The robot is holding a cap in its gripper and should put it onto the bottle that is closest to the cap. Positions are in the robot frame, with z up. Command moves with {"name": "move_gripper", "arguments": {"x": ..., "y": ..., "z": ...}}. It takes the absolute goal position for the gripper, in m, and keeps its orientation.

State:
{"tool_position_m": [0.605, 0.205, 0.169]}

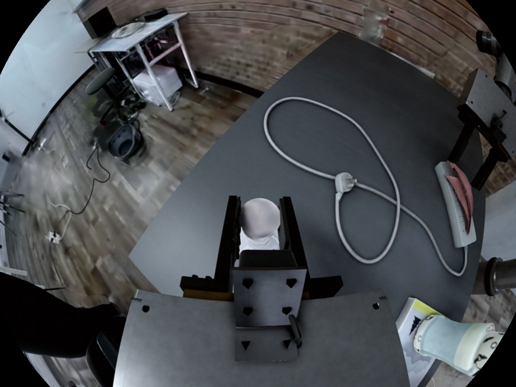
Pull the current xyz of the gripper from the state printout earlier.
[0.605, 0.205, 0.169]
